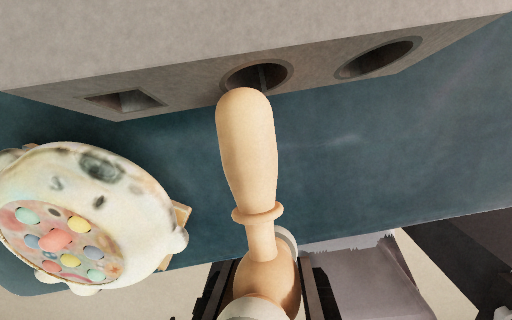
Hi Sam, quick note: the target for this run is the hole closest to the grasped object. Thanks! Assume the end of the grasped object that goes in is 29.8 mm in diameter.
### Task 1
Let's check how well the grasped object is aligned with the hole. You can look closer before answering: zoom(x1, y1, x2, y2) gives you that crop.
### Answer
zoom(110, 20, 390, 300)
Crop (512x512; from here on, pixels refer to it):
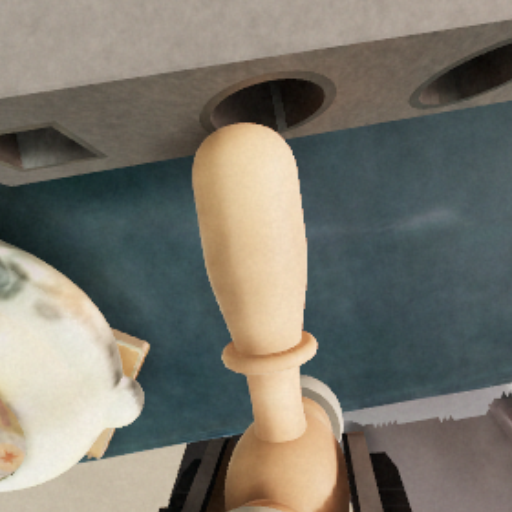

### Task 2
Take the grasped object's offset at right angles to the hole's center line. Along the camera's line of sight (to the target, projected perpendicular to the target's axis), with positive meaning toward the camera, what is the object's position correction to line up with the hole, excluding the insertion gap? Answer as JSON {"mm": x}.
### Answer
{"mm": 5.2}

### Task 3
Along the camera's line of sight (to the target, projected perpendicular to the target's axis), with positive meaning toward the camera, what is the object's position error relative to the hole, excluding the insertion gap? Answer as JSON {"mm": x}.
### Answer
{"mm": -5.2}

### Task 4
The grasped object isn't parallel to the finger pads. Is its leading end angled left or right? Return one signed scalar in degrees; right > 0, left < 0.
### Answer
0.6

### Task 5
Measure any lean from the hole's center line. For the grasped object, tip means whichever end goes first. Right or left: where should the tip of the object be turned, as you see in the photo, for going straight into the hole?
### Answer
left

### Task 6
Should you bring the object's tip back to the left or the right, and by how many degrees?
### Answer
The left, 3.0°

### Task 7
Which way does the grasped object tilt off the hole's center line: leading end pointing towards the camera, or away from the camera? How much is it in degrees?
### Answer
0.3° towards

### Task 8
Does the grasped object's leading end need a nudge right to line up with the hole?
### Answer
Yes

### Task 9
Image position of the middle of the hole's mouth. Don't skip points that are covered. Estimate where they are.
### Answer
(267, 112)

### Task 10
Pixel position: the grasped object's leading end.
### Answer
(238, 129)

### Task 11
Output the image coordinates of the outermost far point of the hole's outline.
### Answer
(269, 133)

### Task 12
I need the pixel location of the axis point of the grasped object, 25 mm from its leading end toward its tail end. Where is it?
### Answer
(250, 216)

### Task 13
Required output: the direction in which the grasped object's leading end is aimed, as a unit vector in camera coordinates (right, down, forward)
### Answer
[-0.14, -0.99, -0.04]

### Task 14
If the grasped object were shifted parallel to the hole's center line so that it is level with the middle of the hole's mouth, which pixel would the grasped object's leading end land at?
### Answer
(238, 126)
